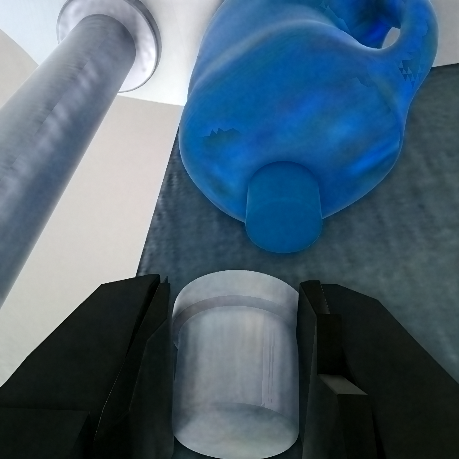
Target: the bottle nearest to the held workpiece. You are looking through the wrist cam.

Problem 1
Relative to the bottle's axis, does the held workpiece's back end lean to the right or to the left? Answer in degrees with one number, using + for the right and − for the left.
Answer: 1
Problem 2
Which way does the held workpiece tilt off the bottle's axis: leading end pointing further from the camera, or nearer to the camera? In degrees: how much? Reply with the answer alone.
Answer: further, 1 degree
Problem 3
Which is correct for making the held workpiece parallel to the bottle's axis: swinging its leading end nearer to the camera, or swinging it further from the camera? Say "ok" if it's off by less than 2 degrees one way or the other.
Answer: ok
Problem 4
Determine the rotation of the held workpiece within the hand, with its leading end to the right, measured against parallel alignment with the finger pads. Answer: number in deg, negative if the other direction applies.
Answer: 1
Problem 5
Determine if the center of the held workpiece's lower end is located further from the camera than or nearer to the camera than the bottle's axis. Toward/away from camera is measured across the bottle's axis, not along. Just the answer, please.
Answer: further
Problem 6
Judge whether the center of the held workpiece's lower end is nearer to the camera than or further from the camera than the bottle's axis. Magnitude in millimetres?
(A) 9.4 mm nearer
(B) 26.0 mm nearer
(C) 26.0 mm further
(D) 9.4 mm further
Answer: D
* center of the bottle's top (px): (283, 227)
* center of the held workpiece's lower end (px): (240, 313)
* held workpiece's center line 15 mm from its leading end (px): (236, 385)
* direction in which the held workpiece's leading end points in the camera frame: [0.06, -0.67, 0.74]
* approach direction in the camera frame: [0.08, -0.68, 0.73]
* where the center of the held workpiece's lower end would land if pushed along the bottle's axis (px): (244, 258)
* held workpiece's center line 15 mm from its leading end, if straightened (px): (234, 386)
